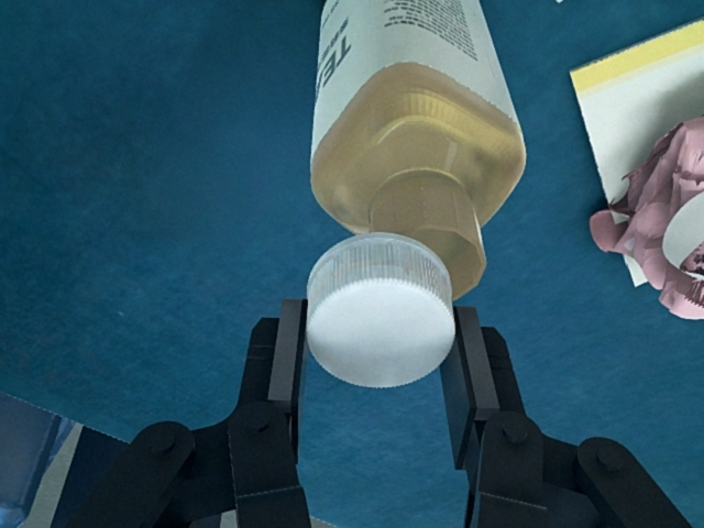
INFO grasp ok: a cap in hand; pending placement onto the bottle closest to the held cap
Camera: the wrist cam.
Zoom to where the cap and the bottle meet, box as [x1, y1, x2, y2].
[210, 50, 580, 420]
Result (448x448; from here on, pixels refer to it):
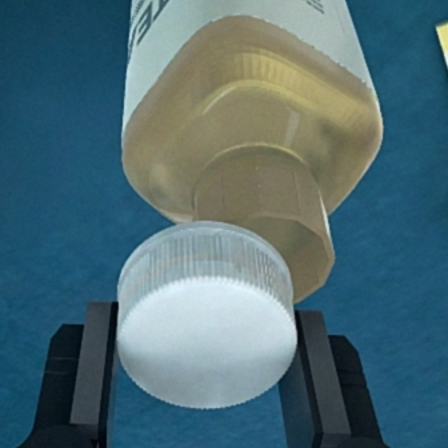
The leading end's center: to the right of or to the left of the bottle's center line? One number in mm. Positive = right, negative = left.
-13.6
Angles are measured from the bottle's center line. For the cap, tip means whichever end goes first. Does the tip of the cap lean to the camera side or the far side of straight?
It leans to the far side, by 9°.
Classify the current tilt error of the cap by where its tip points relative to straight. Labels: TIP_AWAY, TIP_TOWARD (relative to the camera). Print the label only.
TIP_AWAY
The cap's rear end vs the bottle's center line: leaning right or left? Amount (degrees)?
Right, 1 degree
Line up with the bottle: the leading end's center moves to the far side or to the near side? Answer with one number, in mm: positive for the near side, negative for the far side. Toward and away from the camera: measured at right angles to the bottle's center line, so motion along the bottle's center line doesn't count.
-2.4
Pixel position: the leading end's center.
[204, 292]
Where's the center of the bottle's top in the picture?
[263, 264]
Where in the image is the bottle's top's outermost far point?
[265, 310]
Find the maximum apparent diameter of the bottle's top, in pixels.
142 px
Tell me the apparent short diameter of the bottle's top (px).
97 px
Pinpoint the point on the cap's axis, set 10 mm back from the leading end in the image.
[205, 322]
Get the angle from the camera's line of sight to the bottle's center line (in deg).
46 degrees
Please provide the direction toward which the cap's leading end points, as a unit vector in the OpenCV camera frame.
[0.01, -0.59, 0.80]
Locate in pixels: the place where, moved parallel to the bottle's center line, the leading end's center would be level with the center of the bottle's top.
[203, 261]
